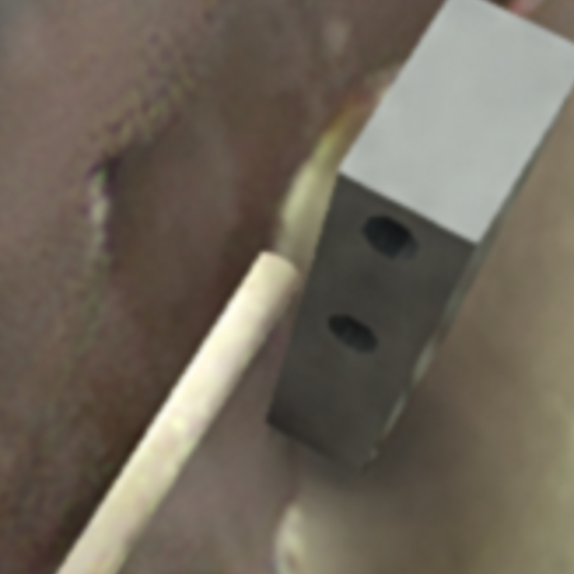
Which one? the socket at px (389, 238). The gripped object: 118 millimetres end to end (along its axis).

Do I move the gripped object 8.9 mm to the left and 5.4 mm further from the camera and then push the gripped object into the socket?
Not yet. That move goes the wrong way. Tilt the gripped object's tail end 10° nearer to the camera, pivoting on its leading end. Shift the gripped object 8.9 mm to the right and 5.4 mm further from the camera. Then push it straight in.
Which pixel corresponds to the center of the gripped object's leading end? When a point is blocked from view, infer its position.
(281, 267)
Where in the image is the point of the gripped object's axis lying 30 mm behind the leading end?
(141, 488)
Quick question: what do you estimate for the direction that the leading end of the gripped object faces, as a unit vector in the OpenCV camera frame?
[0.53, -0.84, 0.07]
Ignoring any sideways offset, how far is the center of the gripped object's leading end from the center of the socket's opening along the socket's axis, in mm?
14.0 mm
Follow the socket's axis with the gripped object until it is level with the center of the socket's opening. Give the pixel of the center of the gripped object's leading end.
(340, 175)
